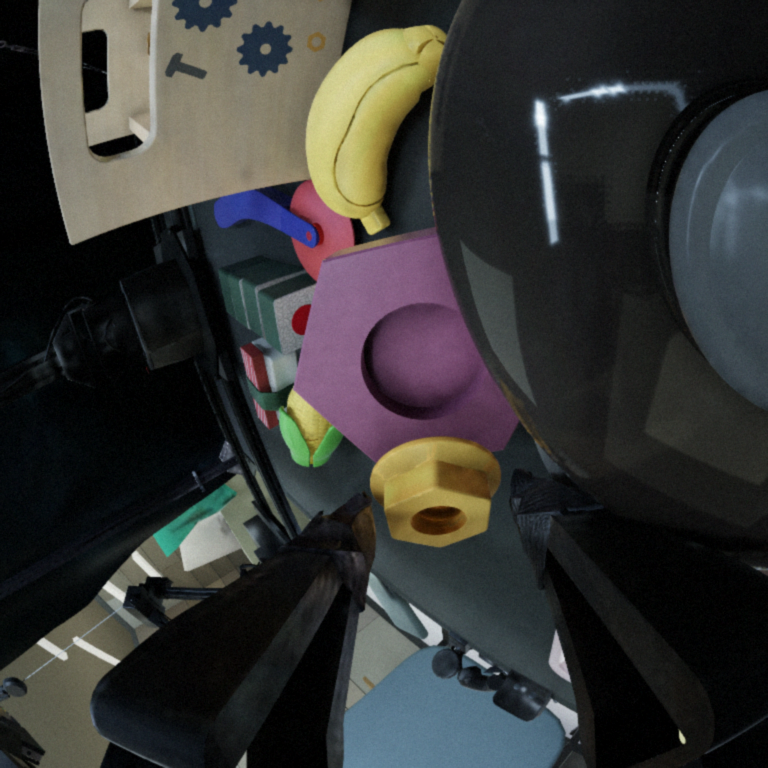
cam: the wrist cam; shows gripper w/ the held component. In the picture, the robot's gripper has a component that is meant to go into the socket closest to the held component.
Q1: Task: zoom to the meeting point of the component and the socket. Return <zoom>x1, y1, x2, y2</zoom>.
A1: <zoom>240, 270, 570, 600</zoom>
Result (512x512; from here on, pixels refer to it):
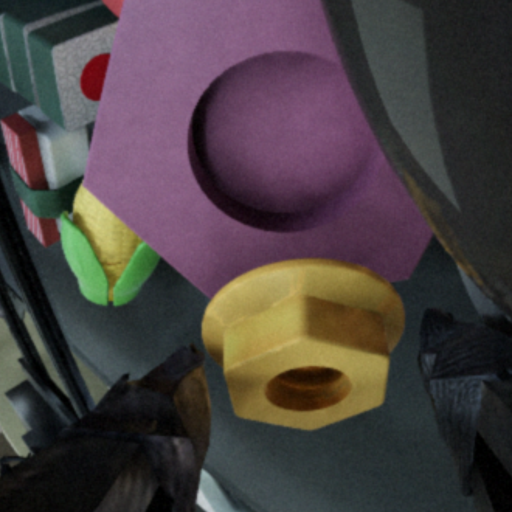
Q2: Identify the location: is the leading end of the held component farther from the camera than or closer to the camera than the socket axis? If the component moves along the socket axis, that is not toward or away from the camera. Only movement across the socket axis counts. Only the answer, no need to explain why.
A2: Farther
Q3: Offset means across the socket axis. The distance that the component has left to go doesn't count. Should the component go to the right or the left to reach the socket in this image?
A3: The left
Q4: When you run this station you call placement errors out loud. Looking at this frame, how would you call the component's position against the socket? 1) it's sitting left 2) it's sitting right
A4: 2
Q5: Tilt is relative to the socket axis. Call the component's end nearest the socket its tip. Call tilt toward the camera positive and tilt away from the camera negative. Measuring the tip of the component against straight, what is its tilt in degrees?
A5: +11°
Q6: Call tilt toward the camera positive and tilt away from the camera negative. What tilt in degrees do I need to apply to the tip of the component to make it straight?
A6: -11°
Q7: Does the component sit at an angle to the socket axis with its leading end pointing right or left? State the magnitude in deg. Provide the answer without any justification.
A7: 1° left
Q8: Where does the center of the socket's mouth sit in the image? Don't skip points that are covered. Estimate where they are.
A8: [286, 147]
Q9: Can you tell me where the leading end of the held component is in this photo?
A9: [303, 326]
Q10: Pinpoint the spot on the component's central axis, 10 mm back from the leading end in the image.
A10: [307, 375]
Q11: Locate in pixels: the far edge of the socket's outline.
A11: [293, 232]
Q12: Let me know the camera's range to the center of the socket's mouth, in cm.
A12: 10.8 cm
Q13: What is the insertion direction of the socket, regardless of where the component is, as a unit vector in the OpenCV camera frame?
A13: [0.06, -0.44, 0.89]
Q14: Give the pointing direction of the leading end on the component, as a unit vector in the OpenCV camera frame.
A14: [0.03, -0.61, 0.79]
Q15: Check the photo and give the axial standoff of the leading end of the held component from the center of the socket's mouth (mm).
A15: 22.5
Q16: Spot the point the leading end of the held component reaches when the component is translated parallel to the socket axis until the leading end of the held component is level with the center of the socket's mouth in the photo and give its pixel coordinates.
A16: [298, 253]
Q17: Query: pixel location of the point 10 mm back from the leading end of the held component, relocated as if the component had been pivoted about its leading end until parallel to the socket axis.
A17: [306, 367]
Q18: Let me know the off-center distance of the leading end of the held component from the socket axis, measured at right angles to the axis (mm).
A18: 23.3
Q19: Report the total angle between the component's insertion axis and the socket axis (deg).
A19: 12
